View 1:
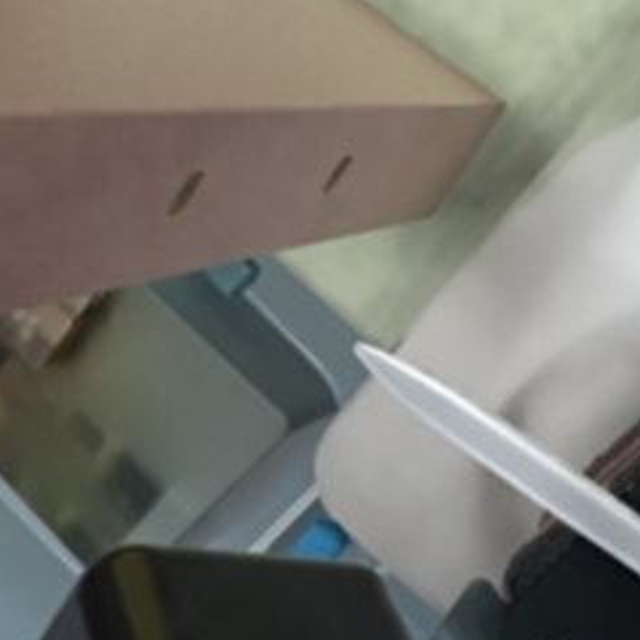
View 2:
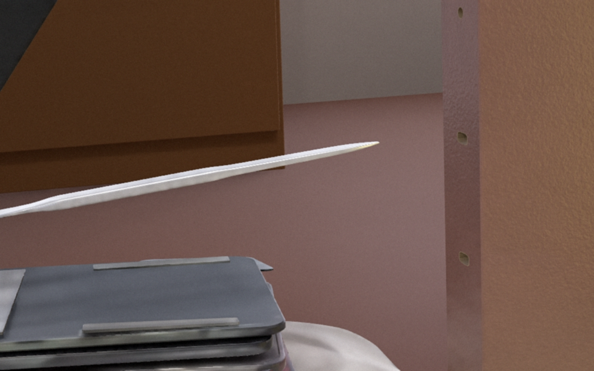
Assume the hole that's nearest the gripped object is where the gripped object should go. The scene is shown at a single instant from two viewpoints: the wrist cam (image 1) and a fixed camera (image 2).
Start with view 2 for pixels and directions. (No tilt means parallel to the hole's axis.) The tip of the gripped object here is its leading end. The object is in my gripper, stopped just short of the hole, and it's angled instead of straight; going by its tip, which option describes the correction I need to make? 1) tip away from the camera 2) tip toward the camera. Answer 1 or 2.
1

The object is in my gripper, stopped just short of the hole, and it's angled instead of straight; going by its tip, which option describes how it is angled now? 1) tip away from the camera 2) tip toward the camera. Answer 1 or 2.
2

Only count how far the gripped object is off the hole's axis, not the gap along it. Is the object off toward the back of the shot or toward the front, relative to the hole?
Toward the back

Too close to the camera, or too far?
Too far.

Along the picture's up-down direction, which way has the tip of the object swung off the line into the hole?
Upward

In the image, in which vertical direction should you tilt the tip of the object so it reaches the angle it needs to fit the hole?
Down
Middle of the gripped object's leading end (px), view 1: (355, 345)
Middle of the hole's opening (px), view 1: (185, 193)
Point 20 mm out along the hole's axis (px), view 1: (327, 294)
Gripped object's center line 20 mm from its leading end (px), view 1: (499, 445)
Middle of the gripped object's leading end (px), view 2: (379, 142)
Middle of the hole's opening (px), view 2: (462, 138)
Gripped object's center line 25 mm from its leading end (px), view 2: (300, 157)
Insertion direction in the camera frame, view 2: [0.94, -0.12, 0.32]
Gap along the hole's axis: 26 mm
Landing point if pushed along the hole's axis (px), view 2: (458, 133)
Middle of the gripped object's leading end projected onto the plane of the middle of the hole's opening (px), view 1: (168, 212)
